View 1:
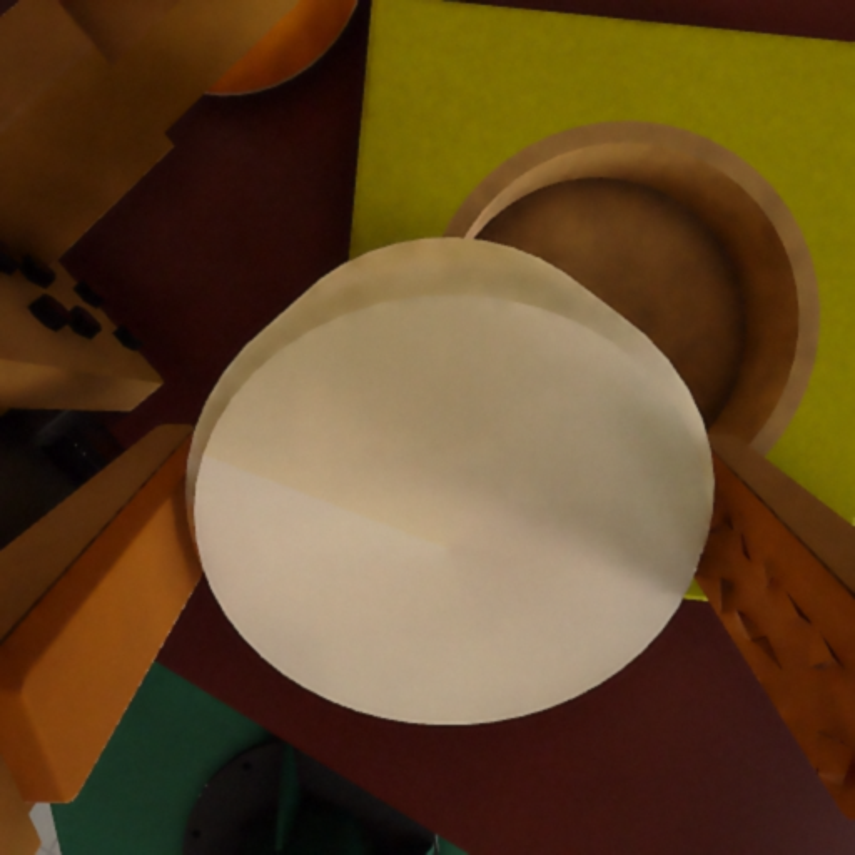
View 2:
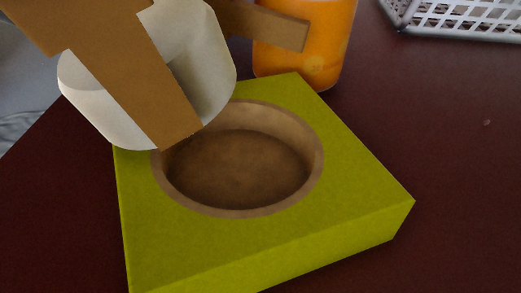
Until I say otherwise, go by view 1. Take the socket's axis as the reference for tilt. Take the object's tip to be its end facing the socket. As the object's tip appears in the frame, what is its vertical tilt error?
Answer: Tip tilted up
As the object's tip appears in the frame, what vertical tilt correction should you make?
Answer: Tip tilted down
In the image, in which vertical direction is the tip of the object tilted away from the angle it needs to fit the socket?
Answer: Up
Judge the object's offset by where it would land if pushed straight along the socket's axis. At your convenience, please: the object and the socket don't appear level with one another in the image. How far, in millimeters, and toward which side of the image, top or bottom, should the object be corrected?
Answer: Toward the top, 15.7 mm
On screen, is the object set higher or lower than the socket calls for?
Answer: lower
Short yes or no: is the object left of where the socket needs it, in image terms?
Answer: Yes
